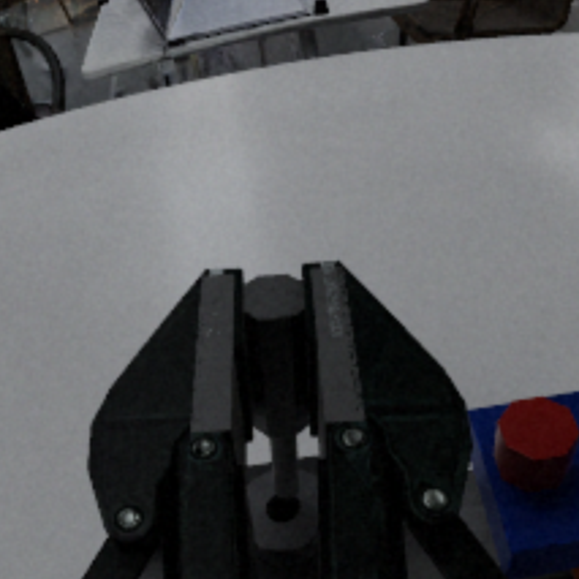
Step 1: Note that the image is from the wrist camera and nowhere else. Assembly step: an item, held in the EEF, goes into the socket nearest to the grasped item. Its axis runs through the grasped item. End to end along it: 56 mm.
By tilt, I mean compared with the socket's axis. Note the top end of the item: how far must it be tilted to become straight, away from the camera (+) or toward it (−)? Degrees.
-3°

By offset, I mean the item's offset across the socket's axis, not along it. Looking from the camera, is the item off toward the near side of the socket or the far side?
Far side

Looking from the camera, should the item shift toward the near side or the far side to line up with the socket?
Near side

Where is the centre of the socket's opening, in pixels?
(283, 507)

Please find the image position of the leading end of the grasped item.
(286, 491)

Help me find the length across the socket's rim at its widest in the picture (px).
30 px

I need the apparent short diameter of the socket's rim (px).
25 px

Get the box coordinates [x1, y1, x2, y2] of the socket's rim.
[268, 495, 297, 520]

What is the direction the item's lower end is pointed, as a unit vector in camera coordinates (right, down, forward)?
[0.03, 0.74, 0.68]

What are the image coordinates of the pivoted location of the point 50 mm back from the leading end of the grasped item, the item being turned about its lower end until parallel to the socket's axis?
(243, 336)
